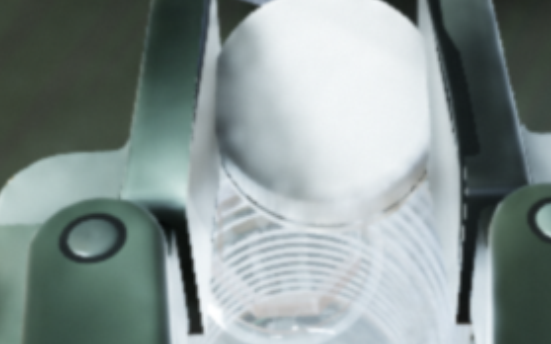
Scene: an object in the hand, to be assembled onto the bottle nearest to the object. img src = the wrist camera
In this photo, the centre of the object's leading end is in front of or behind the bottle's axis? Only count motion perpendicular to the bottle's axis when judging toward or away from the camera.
Behind
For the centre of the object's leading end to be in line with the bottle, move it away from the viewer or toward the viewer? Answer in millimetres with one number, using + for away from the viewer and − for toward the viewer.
-6.3
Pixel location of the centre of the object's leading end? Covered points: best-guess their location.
(327, 125)
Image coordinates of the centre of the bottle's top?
(283, 227)
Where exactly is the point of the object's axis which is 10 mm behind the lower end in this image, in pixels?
(325, 94)
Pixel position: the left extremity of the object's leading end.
(214, 132)
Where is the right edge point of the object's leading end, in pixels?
(438, 119)
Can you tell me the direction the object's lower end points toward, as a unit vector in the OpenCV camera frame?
[0.01, 0.42, 0.91]
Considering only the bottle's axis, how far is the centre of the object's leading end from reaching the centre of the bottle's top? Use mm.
21.9 mm
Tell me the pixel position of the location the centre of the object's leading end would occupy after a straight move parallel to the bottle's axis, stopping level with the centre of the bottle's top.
(326, 182)
